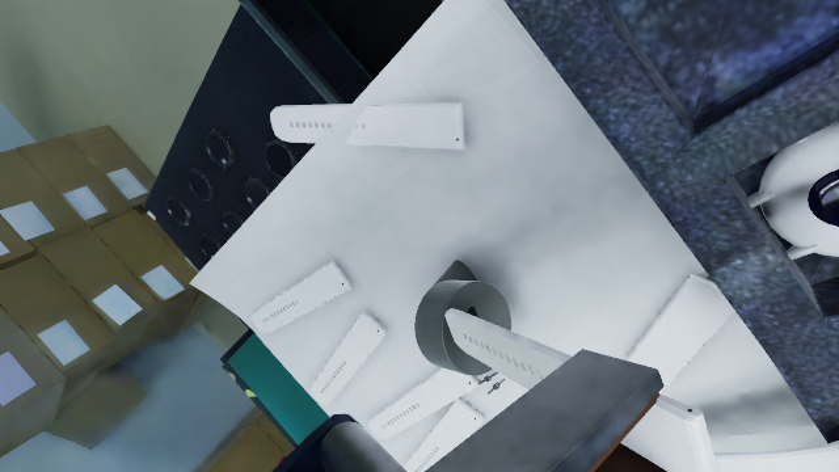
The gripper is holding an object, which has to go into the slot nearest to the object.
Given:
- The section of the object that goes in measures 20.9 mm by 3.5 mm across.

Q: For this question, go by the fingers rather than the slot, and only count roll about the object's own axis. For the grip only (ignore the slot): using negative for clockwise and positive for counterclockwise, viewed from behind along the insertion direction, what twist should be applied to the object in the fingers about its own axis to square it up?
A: 5°
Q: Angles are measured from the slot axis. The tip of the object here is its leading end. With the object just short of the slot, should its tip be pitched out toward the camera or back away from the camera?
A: Out toward the camera
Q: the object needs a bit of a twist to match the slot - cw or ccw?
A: ccw
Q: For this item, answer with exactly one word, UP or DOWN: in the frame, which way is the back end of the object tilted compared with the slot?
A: DOWN
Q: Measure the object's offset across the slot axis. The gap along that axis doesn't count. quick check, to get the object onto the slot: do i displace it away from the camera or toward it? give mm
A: away from the camera, 19 mm
